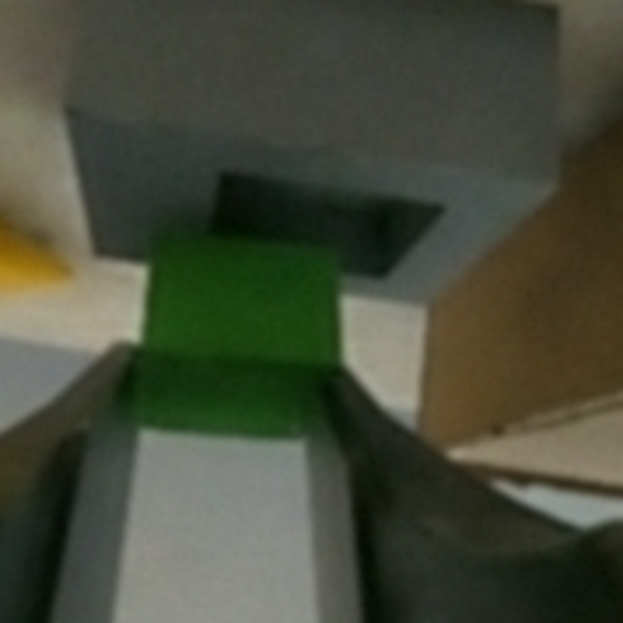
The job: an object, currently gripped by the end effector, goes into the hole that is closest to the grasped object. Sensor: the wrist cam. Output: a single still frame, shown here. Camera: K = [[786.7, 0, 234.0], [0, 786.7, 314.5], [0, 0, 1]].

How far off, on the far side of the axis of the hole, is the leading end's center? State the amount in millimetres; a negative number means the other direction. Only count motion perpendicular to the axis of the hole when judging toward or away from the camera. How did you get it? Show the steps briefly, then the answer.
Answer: Leading end at (232, 289), hole at (313, 232)
Gap along the axis ≈ 5.9 mm
Pushed straight in, it lands at (236, 260)
Its miss has a component of 35.4 px to the far side
Scale that way ≈ 2.16 px/mm
Offset = 35.4 / 2.16 = 16.4 mm
Answer: 16.4
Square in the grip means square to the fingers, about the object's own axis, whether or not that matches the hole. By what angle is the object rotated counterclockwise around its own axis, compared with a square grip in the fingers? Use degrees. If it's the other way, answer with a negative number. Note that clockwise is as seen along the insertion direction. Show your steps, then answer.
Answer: Across its leading end, its midline runs from (146, 280) to (316, 298)
Square in the fingers, that would run from (146, 288) to (318, 291)
So it's rolled about 9° clockwise
Answer: -9
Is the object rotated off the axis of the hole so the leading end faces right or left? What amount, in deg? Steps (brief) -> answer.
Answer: Leading end at (232, 289)
20 mm back along its center line: (229, 388)
If it were straight, that would be at (218, 396)
The difference has a component of 10.8 px right
At about 5.77 px/mm, that's 10.8 / 5.77 = 1.9 mm
Its tail end leans asin(1.9 / 20) = 5° that way, so its leading end points left
Answer: 5° left
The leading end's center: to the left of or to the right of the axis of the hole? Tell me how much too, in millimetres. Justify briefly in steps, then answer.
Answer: Leading end at (232, 289), hole at (313, 232)
Gap along the axis ≈ 5.9 mm
Pushed straight in, it lands at (236, 260)
Its miss has a component of 72.9 px left
Scale that way ≈ 5.71 px/mm
Offset = 72.9 / 5.71 = 12.8 mm
Answer: 12.8 mm left
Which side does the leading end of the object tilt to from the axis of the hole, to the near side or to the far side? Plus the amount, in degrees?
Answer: 14° to the far side
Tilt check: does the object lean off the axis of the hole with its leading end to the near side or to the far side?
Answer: Far side
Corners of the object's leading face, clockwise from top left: (151, 228), (339, 249), (297, 339), (141, 324)
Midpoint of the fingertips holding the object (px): (221, 340)
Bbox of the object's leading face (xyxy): [141, 228, 339, 339]
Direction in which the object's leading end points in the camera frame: [0.02, -0.86, 0.52]
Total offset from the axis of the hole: 20.8 mm
